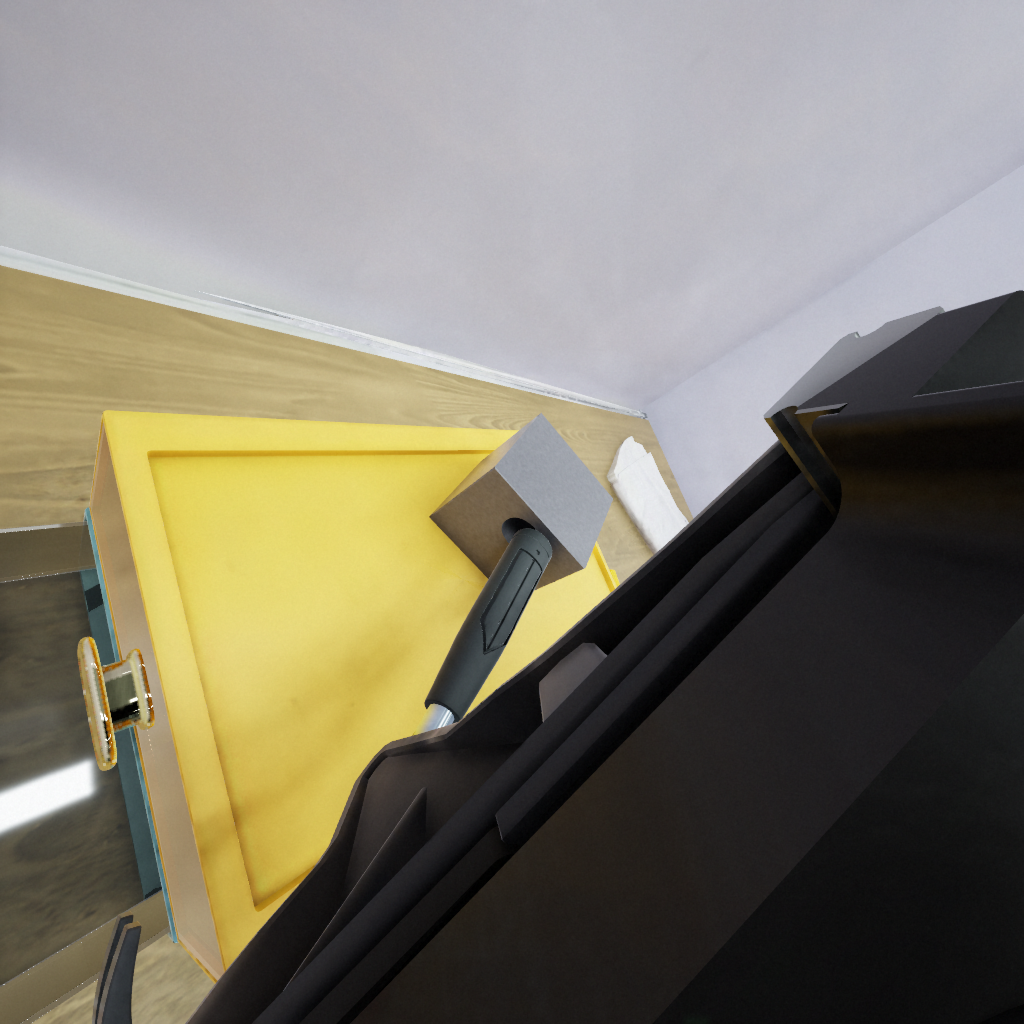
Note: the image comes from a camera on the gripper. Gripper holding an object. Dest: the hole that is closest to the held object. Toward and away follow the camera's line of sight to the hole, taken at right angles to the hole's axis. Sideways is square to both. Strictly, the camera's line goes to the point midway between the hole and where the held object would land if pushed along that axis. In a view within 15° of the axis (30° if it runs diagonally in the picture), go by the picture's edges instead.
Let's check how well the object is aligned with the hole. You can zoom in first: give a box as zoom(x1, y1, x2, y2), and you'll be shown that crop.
zoom(440, 470, 620, 650)
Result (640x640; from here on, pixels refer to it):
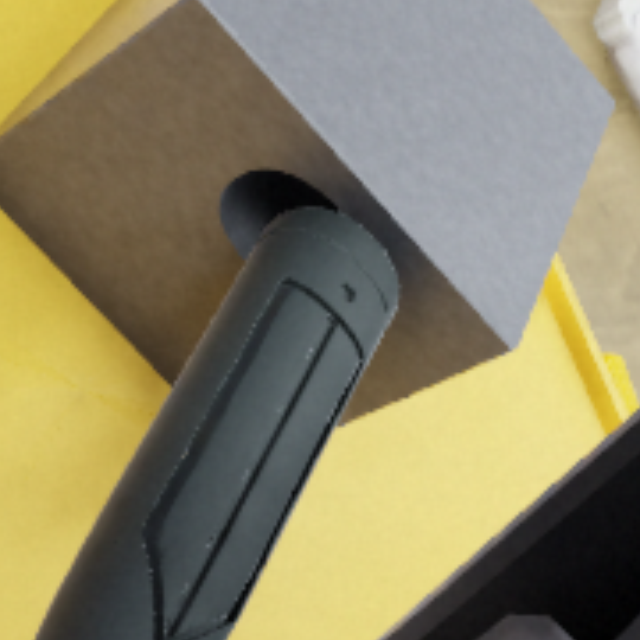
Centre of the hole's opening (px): (294, 240)
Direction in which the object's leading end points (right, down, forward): [0.37, -0.55, 0.75]
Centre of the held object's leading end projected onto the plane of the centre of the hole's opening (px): (339, 253)
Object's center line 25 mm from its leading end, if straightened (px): (259, 394)
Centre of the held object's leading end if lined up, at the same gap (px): (292, 243)
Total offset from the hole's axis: 0.0058 m
